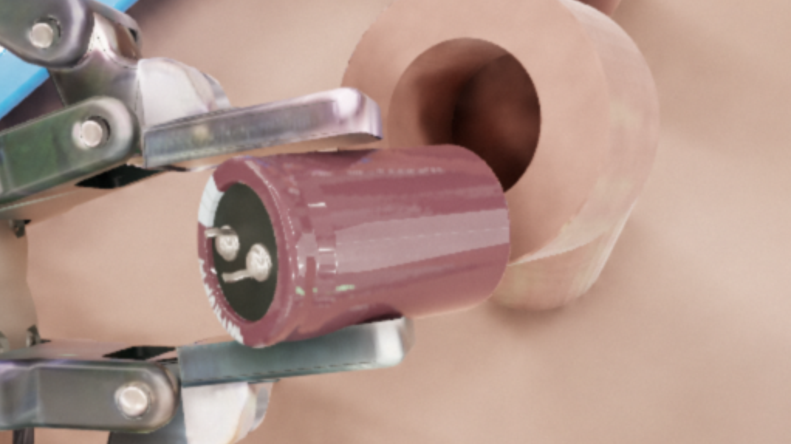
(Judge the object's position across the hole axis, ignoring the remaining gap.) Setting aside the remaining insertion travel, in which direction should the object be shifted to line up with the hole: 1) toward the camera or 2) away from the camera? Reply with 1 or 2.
2
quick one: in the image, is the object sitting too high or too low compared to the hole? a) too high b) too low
b
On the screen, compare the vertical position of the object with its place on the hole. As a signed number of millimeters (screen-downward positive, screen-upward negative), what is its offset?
+19.4 mm
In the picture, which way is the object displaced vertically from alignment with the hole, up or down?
Down
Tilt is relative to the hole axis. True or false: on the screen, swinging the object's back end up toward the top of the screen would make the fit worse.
False
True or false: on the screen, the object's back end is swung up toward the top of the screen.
False
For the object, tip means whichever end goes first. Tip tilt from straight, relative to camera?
23° toward the camera.
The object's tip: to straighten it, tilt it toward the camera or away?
Away, by 23°.
